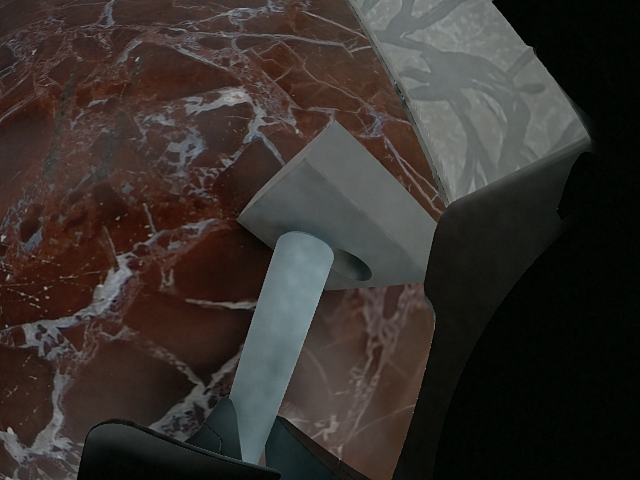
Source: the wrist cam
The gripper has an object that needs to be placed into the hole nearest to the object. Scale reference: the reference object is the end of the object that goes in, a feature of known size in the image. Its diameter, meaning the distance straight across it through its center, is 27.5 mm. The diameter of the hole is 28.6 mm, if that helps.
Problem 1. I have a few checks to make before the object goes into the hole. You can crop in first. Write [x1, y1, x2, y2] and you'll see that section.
[80, 130, 430, 480]
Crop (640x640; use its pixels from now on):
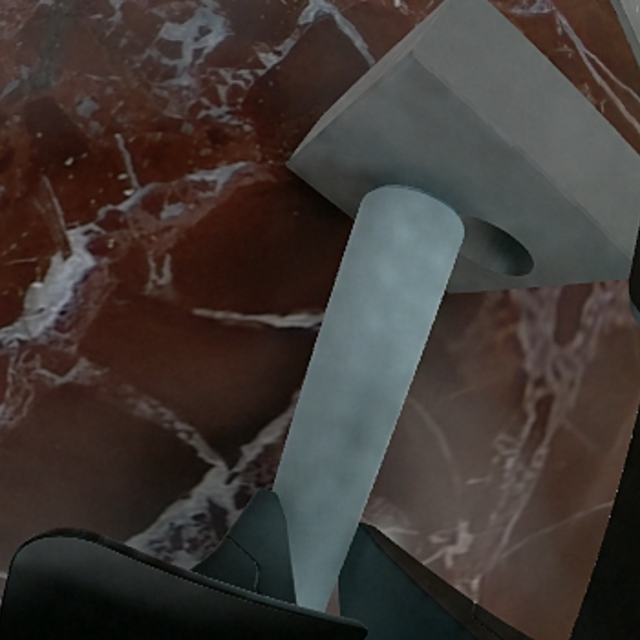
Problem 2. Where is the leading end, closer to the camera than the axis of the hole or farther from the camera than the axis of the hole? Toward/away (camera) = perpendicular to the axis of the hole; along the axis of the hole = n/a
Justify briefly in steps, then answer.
Leading end at [415, 211], hole at [486, 246]
Gap along the axis ≈ 4.3 mm
Pushed straight in, it lands at [423, 198]
Its miss has a component of 10.8 px closer to the camera
Scale that way ≈ 1.54 px/mm
Offset = 10.8 / 1.54 = 7.0 mm
Answer: Closer
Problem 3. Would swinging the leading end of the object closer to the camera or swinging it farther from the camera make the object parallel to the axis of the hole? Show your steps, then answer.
If it were straight, the object would be seen about 67° from end-on
It's seen about 59° from end-on
Its rear end leans 67 - 59 = 8° closer to the camera, so its leading end points farther from the camera
Answer: Closer
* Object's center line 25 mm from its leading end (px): [386, 295]
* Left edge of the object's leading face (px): [369, 194]
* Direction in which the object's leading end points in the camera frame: [0.26, -0.80, 0.54]
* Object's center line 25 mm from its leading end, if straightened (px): [366, 290]
